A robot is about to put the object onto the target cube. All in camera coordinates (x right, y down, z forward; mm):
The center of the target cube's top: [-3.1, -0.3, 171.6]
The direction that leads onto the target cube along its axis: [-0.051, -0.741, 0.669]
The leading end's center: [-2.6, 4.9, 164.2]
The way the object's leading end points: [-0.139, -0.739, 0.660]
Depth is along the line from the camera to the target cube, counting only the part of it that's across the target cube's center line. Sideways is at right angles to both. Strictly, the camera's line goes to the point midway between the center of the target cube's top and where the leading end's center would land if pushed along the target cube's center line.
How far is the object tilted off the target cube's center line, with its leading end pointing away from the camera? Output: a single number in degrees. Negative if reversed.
-0.4
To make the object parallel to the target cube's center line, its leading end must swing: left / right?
right
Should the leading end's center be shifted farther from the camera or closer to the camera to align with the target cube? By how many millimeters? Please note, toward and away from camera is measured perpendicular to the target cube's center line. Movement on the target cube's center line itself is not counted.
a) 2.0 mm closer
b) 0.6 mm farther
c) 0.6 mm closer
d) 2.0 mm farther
d
